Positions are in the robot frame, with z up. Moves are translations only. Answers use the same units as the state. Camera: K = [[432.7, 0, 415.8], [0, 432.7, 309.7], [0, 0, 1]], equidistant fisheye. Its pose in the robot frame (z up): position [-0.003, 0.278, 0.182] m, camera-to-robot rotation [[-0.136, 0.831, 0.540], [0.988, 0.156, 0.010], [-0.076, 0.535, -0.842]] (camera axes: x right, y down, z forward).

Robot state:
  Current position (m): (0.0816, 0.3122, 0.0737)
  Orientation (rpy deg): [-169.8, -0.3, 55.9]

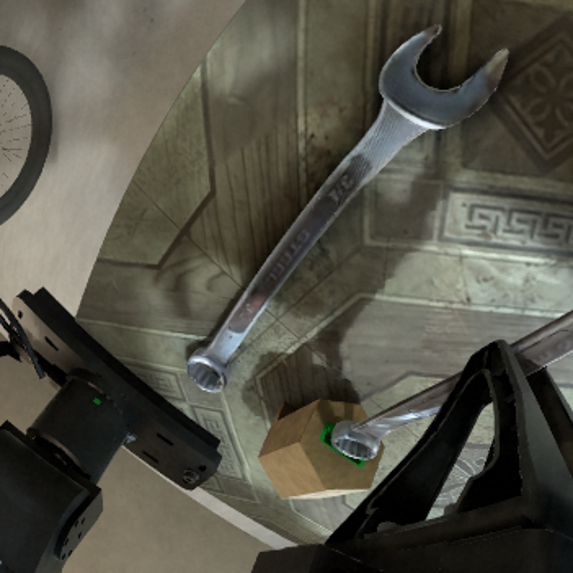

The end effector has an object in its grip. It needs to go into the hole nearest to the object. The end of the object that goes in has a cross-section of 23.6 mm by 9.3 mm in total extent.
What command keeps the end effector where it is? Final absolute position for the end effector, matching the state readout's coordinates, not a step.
(0.0816, 0.3122, 0.0737)
